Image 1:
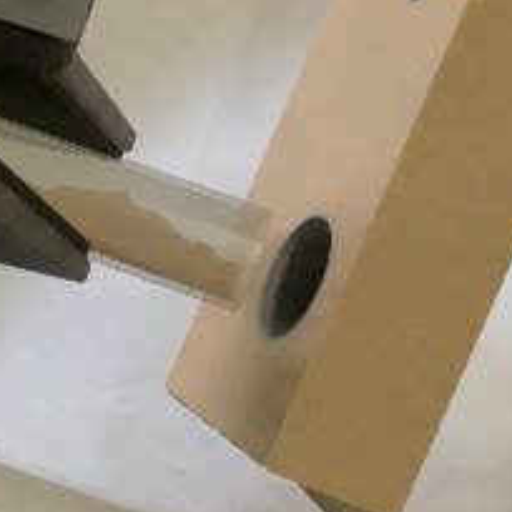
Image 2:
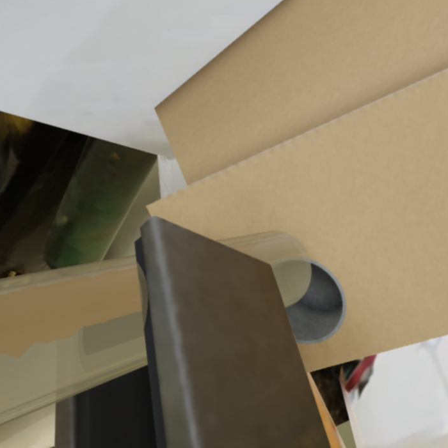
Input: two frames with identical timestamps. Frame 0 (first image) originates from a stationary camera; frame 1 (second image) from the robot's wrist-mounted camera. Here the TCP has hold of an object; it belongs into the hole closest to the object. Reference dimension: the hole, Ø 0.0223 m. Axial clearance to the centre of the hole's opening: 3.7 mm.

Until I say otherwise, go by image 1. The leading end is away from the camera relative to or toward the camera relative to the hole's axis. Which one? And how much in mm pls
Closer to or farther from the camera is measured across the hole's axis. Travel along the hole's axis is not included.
Away, 10.8 mm
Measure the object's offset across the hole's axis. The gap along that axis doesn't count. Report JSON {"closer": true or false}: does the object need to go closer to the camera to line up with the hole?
{"closer": true}
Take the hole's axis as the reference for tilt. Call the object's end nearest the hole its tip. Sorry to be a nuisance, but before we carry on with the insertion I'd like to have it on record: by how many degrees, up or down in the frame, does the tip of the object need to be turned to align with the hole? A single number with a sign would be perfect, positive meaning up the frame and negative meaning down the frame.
-4°
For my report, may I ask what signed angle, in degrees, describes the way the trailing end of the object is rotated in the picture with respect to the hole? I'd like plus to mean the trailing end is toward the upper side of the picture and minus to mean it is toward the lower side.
-4°
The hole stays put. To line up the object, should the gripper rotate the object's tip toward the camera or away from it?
Rotate the tip 14° away from the camera.
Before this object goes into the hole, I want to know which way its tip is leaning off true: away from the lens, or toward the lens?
Toward the lens
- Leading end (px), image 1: (253, 261)
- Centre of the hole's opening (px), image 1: (294, 276)
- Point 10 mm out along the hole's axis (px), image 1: (243, 255)
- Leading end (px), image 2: (276, 268)
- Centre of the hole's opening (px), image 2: (300, 301)
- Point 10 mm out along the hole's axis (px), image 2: (287, 317)
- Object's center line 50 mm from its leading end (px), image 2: (142, 308)
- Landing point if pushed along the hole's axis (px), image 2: (281, 263)
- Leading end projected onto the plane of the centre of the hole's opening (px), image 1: (271, 268)
